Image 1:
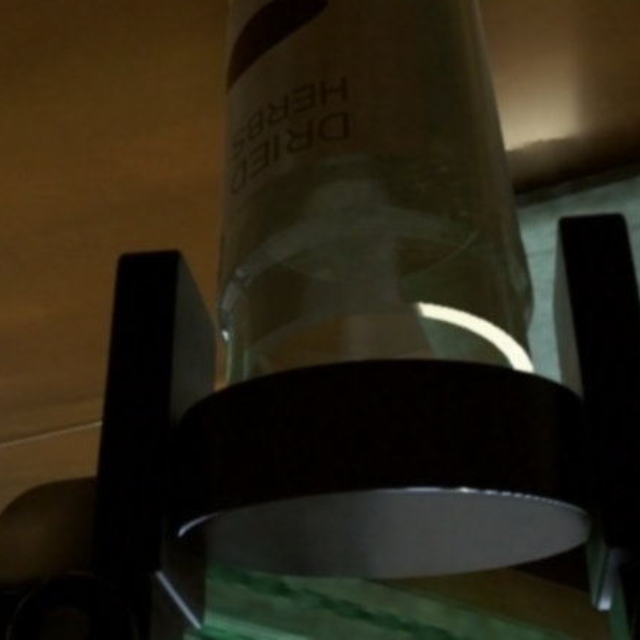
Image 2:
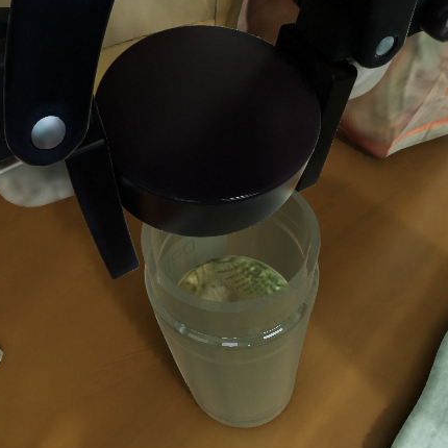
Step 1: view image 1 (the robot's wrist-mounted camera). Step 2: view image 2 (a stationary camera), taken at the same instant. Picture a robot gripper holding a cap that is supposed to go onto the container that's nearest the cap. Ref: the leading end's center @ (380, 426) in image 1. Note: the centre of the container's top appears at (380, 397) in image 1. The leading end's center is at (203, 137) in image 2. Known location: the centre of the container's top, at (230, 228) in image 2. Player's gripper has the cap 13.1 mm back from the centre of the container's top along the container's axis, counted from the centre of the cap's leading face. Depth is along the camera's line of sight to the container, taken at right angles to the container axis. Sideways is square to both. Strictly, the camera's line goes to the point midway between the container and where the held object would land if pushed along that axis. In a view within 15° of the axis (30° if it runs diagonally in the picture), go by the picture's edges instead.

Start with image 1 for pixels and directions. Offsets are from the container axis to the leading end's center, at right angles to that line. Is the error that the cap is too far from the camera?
No
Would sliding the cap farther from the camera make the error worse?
No
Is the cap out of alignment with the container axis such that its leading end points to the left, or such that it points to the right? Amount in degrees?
Right, 1°
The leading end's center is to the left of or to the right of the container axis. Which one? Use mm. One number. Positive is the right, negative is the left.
-0.1
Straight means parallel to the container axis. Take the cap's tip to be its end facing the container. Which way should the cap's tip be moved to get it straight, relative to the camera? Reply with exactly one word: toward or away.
away
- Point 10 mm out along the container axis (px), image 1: (385, 469)
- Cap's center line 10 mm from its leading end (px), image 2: (209, 102)
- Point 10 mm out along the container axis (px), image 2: (231, 192)
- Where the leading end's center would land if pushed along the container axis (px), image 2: (203, 185)
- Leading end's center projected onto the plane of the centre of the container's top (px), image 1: (374, 329)
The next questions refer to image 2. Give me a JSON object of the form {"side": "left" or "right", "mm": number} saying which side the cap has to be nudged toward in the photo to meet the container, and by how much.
{"side": "right", "mm": 5.8}
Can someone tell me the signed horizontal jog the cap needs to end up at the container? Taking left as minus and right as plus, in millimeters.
+5.8 mm
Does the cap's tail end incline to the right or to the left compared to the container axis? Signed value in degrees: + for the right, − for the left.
+5
